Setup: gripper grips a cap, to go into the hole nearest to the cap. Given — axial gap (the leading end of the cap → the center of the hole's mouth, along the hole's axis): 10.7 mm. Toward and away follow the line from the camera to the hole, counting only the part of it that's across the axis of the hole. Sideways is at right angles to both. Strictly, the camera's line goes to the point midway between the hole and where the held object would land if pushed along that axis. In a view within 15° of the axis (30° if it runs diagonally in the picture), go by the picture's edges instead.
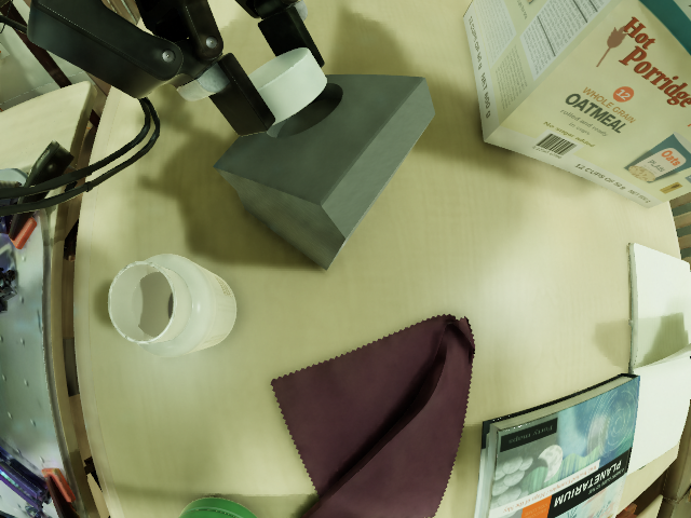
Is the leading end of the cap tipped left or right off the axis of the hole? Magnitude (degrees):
right, 1°

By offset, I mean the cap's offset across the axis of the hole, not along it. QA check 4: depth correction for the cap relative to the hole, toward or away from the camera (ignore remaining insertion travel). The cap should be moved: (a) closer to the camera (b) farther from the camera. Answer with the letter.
b

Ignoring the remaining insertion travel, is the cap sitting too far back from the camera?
No.

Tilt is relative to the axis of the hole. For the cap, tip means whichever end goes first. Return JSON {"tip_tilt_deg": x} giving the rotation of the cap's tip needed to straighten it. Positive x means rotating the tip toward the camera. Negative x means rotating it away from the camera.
{"tip_tilt_deg": -5}

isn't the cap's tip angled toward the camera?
yes

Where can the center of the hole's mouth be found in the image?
(302, 108)

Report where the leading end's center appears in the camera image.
(286, 100)

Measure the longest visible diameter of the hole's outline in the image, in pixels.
87 px

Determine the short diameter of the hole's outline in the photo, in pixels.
37 px

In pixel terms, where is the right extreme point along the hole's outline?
(340, 86)

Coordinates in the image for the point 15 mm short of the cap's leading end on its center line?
(270, 77)

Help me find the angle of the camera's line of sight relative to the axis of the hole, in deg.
64°

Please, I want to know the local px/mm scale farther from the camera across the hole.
0.8

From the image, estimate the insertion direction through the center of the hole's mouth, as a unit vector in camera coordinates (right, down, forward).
[0.39, 0.47, 0.80]

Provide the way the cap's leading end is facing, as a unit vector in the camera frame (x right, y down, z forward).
[0.42, 0.53, 0.74]

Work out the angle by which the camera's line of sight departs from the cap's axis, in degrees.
72°

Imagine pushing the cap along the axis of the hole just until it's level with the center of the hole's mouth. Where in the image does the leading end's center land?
(297, 116)
